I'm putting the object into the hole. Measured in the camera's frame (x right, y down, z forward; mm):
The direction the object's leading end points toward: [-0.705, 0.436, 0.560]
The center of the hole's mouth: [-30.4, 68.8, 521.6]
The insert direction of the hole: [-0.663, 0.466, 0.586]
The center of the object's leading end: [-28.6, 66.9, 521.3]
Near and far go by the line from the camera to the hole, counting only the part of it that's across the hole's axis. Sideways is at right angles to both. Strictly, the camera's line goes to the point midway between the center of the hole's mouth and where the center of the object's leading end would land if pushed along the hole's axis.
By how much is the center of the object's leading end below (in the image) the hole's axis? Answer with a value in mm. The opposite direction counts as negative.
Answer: -0.6
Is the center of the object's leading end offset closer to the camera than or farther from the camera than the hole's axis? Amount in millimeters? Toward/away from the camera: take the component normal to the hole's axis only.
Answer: 1.2 mm farther
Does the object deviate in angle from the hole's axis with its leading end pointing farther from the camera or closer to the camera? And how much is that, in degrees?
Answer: 2° closer
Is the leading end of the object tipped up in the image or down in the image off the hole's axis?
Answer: Up
